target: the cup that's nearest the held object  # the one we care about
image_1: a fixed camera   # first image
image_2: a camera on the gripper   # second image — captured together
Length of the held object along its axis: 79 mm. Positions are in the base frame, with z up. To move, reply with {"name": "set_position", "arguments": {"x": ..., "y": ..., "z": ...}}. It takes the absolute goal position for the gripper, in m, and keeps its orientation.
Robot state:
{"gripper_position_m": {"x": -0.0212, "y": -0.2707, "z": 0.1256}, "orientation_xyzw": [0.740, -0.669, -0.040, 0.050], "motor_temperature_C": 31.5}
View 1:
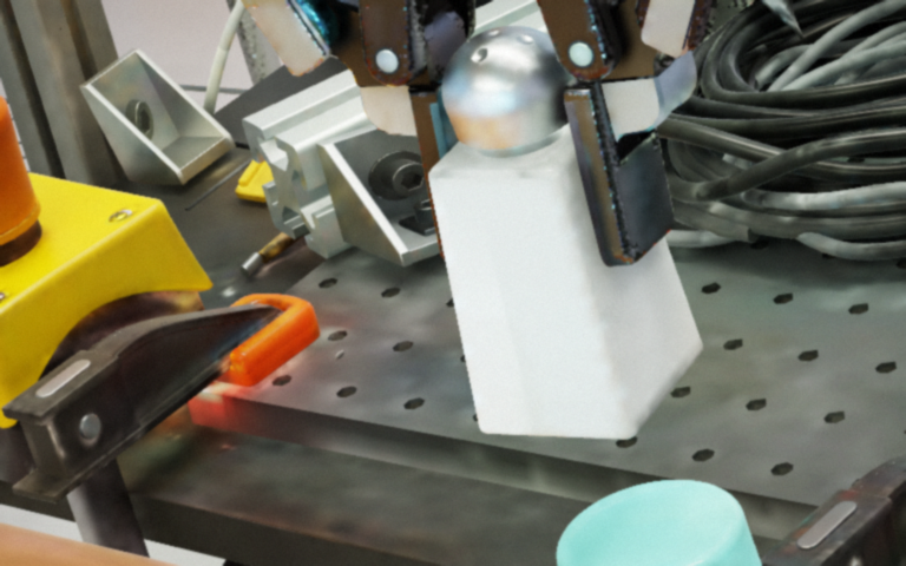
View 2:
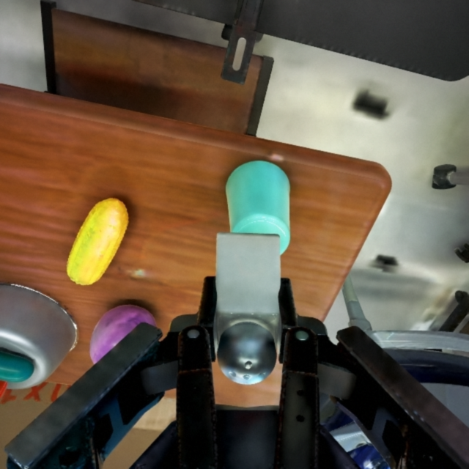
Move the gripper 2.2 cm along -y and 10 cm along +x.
{"name": "set_position", "arguments": {"x": 0.0788, "y": -0.2927, "z": 0.1256}}
